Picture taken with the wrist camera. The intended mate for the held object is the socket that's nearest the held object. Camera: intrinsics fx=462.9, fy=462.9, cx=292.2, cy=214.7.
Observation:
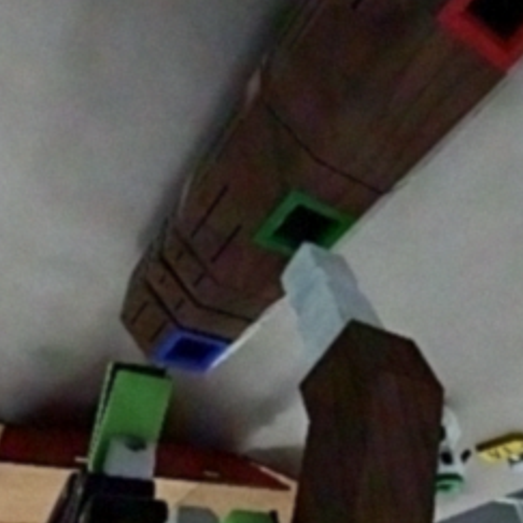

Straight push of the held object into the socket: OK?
Not yet. Swing the held object's back end 11° left and 12° to the far side, pivoting on its leading end. Then guide it straight in.
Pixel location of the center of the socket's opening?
(304, 230)
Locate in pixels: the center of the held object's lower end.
(308, 259)
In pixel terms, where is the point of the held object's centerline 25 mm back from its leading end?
(340, 329)
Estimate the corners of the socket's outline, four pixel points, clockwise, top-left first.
(297, 204), (340, 223), (310, 254), (268, 237)
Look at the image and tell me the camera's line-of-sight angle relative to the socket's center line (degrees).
46
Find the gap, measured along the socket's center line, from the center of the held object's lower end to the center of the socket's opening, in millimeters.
10
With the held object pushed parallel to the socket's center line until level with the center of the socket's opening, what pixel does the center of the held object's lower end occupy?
(305, 230)
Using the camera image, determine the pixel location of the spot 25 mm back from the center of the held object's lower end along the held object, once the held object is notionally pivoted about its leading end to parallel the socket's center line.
(320, 348)
